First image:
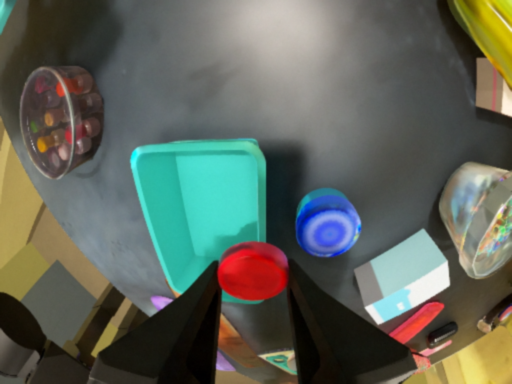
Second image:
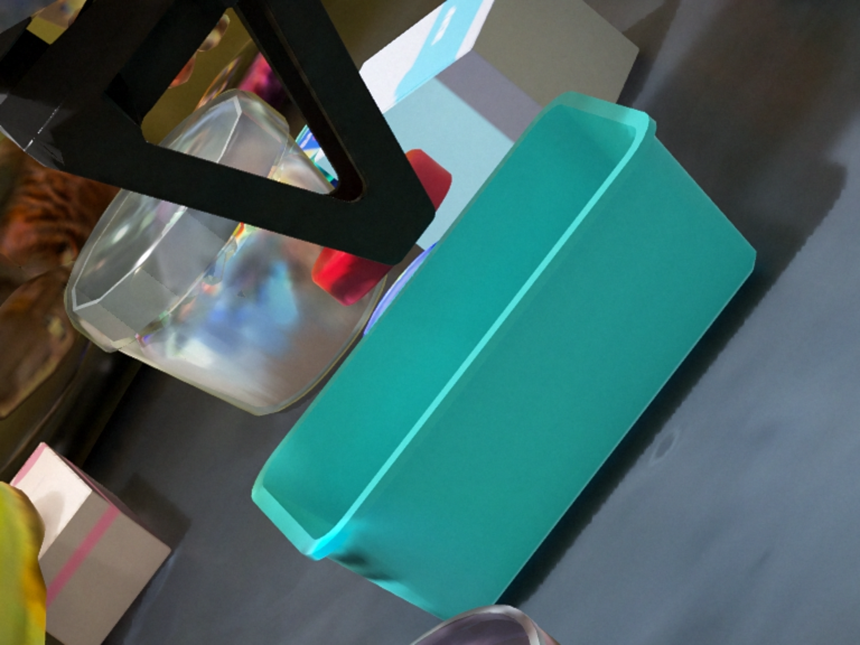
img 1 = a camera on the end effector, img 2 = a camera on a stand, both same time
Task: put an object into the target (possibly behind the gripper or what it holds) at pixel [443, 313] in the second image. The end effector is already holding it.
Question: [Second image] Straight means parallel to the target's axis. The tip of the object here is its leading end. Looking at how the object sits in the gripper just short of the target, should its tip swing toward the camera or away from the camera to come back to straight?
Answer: Its tip should swing 7.3° away from the camera.
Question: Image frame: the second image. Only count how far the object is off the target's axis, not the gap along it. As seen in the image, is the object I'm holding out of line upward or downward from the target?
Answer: upward
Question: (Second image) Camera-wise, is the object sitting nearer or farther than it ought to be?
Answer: farther
